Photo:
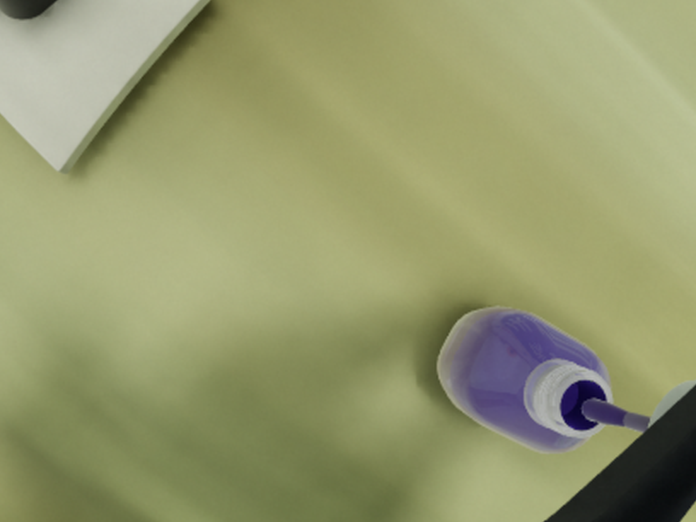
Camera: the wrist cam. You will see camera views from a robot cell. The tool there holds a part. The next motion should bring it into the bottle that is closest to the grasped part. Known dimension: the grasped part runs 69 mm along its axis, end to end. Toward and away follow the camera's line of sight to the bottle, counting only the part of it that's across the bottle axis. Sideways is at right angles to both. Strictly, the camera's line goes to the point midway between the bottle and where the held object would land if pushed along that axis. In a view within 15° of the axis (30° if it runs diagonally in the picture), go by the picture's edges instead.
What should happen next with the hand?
Swing the part's tail end 4° down in the image and 7° closer to the camera, pivoting on its leading end. Then slide it straight in.
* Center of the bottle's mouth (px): (584, 405)
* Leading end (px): (588, 408)
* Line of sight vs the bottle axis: 27°
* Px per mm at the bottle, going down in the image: 5.6
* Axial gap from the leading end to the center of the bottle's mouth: 2.1 mm
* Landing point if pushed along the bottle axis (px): (583, 405)
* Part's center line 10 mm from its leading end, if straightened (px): (614, 419)
